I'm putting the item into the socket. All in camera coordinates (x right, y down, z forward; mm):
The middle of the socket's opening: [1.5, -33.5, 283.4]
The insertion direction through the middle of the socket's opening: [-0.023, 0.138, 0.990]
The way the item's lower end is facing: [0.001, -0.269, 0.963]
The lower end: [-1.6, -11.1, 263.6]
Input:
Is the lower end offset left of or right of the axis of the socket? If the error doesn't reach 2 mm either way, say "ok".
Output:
left

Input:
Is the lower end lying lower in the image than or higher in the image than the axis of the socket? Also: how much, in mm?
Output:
24.9 mm lower

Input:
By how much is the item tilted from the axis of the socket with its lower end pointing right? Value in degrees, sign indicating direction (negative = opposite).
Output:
1

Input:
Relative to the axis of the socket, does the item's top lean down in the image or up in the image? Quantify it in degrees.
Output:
24 degrees down
